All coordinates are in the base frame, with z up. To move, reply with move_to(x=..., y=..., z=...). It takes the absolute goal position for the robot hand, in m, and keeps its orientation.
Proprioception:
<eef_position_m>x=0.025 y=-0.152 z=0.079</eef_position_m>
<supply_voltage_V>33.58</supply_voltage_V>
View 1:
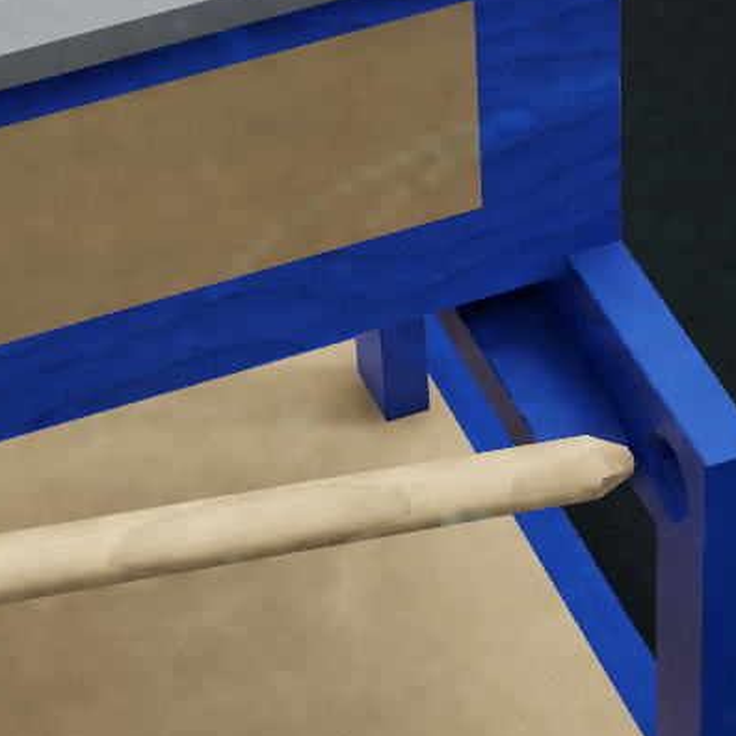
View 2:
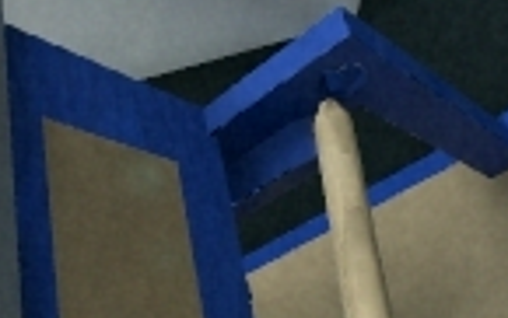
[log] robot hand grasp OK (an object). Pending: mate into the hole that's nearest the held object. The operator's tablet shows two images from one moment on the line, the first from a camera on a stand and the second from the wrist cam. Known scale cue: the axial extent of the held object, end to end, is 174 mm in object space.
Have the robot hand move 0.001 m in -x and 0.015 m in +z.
move_to(x=0.024, y=-0.152, z=0.094)

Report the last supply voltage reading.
33.58 V
